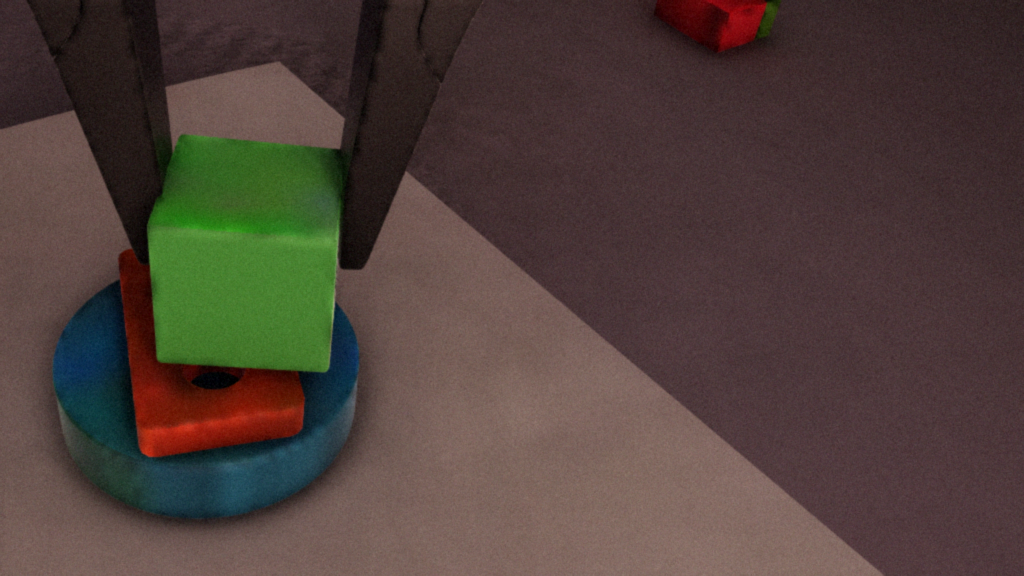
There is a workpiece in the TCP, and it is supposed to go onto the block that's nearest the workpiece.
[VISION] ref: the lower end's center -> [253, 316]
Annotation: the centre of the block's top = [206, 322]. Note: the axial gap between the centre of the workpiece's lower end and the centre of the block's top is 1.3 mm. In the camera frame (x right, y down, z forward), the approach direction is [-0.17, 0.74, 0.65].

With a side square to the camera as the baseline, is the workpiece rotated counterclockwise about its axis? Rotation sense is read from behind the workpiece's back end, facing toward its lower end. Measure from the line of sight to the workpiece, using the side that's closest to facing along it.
no

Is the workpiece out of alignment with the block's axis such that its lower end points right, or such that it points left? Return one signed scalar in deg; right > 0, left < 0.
-1

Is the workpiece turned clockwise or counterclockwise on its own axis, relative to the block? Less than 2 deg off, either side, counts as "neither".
clockwise

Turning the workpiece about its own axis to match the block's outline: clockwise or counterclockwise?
counterclockwise

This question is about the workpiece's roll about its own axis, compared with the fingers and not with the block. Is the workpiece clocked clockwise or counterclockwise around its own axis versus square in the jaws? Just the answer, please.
clockwise

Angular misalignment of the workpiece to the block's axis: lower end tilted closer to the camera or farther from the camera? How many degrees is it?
4 deg closer

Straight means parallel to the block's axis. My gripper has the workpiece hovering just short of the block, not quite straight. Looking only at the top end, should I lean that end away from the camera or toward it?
Toward the camera.

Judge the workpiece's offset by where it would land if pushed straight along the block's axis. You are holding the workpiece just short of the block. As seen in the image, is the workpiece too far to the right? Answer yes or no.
Yes

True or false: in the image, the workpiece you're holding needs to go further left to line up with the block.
True

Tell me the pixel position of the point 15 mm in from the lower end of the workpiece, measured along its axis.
[253, 246]

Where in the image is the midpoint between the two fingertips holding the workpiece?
[268, 258]

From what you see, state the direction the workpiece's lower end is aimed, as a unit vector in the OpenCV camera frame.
[-0.16, 0.79, 0.60]

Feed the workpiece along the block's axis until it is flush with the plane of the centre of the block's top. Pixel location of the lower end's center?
[253, 321]

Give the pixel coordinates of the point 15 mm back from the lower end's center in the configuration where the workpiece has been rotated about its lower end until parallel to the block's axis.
[253, 250]
